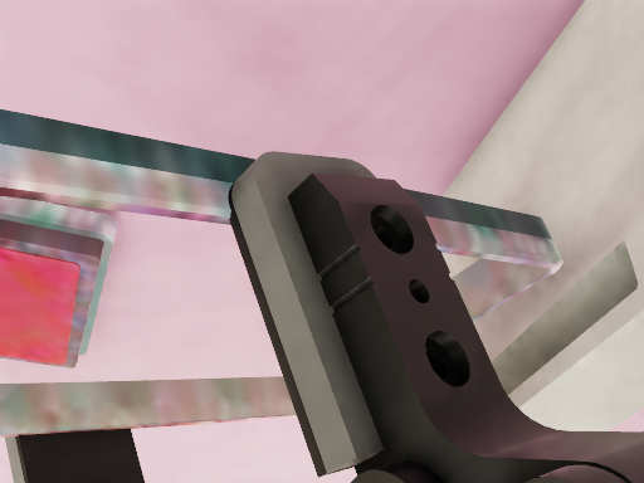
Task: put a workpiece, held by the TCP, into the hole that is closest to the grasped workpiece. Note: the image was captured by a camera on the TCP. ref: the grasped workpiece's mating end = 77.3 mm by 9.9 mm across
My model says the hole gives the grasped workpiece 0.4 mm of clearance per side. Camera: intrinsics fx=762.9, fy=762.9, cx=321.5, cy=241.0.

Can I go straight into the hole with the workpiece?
No. Tilt the workpiece's tail end 6° up in the image and 26° away from the camera, pivoting on its leading end. Shift the workpiece 2.3 mm down in the image and 3.8 mm towards the camera. Then push it straight in.

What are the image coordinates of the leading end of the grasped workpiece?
(417, 330)

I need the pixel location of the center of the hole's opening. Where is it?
(517, 362)

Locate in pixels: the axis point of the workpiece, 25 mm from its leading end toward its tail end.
(331, 326)

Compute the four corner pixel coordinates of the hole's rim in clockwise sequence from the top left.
(434, 413), (624, 239), (638, 287), (438, 453)

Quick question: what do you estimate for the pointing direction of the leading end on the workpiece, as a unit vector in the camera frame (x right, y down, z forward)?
[0.74, 0.11, 0.66]

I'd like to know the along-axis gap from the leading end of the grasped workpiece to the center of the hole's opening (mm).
22.7

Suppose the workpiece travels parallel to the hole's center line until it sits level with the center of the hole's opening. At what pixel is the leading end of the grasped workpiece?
(509, 350)

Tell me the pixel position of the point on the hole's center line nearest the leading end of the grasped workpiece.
(422, 343)
